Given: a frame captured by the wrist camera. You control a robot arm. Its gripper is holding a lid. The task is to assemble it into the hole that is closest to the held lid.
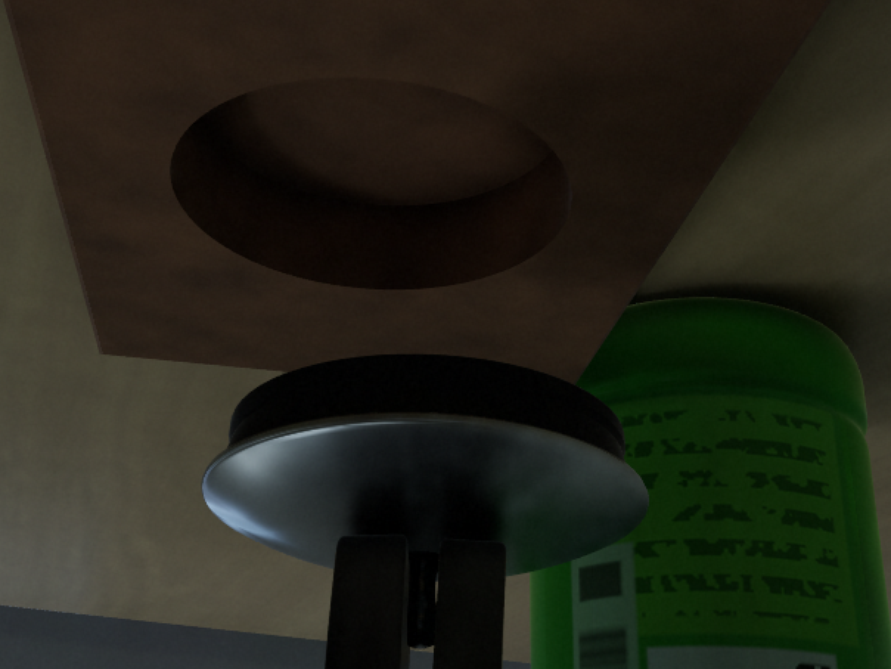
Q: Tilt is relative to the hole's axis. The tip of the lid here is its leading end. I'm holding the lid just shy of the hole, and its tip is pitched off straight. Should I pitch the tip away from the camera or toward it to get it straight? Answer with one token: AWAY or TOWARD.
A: TOWARD
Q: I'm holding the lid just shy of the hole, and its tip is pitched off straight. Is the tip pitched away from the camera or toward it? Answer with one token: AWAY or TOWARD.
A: AWAY
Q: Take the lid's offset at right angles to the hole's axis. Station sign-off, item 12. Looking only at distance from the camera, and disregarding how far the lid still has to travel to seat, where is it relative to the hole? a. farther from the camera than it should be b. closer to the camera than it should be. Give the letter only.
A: b
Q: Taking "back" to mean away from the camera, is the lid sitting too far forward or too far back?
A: too far forward
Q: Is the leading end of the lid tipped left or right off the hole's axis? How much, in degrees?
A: 0°
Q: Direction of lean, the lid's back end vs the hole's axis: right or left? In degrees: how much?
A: 0°
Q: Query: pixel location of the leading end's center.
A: (427, 439)
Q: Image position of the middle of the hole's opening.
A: (372, 199)
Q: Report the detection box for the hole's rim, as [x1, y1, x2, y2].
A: [170, 77, 571, 289]
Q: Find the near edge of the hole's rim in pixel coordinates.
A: (373, 78)
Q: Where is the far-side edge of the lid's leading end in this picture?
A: (418, 504)
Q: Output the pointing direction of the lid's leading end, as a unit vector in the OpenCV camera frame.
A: [0.03, -0.89, 0.45]
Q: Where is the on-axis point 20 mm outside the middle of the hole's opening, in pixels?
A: (361, 337)
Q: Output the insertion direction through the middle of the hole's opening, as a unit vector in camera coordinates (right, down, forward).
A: [0.04, -0.91, 0.41]
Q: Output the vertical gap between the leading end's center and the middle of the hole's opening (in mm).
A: 34.1 mm
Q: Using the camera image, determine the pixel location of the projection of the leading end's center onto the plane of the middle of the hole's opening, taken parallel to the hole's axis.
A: (439, 190)
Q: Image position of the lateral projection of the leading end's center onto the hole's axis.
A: (353, 444)
